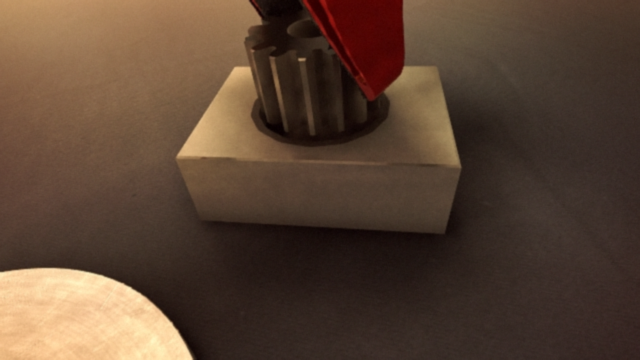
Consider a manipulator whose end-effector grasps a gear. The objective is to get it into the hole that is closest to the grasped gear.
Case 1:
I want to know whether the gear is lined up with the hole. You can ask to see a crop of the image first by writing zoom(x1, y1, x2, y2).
zoom(210, 0, 450, 240)
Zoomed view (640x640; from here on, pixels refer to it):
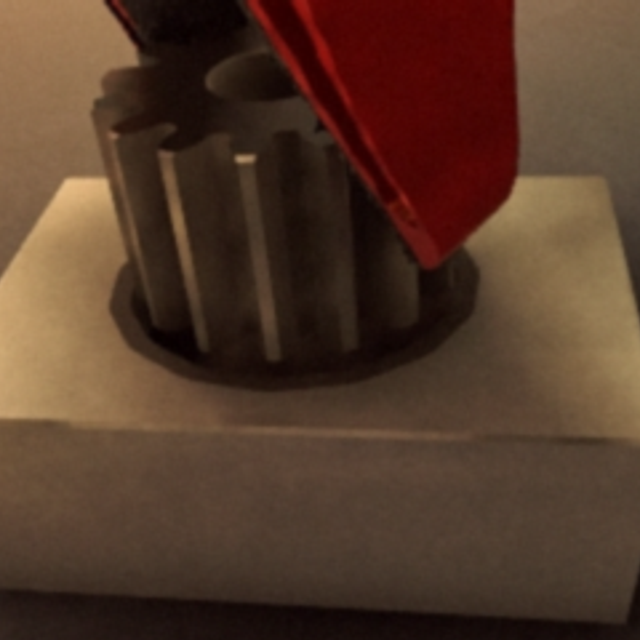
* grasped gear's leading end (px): (296, 265)
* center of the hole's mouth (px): (293, 279)
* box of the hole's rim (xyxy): [131, 204, 456, 376]
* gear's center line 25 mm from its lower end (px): (274, 74)
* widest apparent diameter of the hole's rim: 324 px
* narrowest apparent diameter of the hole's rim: 171 px
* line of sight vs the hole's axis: 59°
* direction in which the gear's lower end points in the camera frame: [0.10, 0.72, 0.69]
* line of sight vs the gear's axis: 59°
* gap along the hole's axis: 3.4 mm
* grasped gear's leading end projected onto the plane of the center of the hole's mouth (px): (298, 287)
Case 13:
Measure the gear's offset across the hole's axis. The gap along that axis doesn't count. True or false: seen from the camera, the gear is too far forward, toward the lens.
True
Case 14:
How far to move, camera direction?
2.0 mm away from the camera.
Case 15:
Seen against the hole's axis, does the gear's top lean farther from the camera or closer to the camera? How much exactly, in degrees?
closer, 1°
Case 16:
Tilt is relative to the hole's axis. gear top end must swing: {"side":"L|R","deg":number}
{"side":"R","deg":3}
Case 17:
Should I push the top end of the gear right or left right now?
Right
